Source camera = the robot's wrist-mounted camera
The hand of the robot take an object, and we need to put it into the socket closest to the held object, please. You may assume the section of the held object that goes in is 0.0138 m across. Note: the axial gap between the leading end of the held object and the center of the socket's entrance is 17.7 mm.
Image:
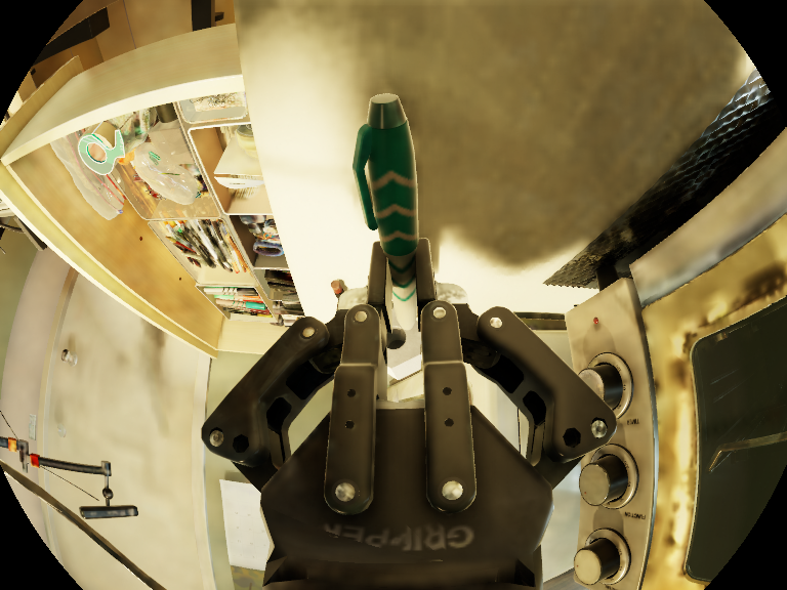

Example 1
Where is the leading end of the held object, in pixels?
[407, 324]

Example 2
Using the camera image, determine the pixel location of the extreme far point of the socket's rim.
[391, 325]

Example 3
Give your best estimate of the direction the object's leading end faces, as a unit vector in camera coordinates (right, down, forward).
[0.08, 0.49, 0.87]

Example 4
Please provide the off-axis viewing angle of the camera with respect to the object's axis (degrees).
24

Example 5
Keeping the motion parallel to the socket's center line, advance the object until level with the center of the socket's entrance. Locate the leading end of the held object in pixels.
[408, 331]

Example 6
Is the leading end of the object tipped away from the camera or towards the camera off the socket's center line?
towards

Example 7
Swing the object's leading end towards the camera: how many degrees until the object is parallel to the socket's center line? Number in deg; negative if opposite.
-6

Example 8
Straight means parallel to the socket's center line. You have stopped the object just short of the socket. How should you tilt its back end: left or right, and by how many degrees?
Left, 2°

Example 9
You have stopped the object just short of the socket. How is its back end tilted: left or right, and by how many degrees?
Right, 2°
